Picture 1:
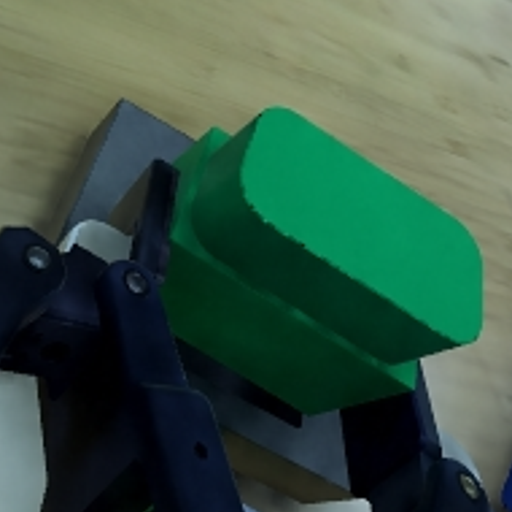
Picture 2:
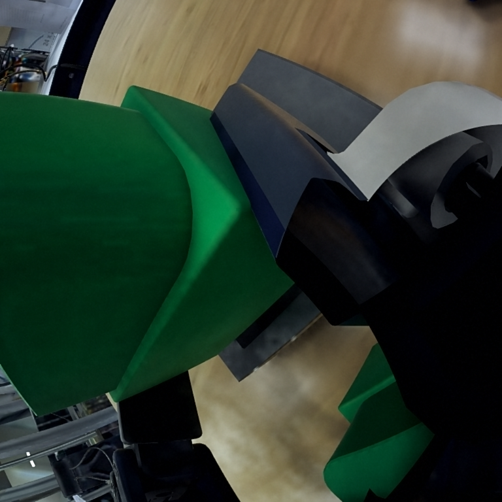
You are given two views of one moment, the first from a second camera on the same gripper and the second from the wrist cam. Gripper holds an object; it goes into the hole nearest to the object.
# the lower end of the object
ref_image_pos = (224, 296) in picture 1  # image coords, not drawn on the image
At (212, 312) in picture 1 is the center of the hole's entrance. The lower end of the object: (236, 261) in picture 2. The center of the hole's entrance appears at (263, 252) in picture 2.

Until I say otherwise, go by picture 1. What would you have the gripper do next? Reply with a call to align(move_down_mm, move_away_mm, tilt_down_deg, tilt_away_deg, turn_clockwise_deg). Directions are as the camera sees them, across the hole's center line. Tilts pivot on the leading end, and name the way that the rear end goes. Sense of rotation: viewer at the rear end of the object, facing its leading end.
align(2.0, 1.0, 0, 0, -3)
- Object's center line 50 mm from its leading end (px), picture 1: (345, 233)
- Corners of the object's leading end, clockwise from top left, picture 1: (145, 184), (331, 301), (311, 418), (99, 290)
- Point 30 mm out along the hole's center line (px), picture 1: (273, 281)
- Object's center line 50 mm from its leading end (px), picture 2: (40, 298)
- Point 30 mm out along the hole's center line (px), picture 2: (183, 268)
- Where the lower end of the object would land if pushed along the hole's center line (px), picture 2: (258, 256)
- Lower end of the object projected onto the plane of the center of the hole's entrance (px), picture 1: (206, 306)
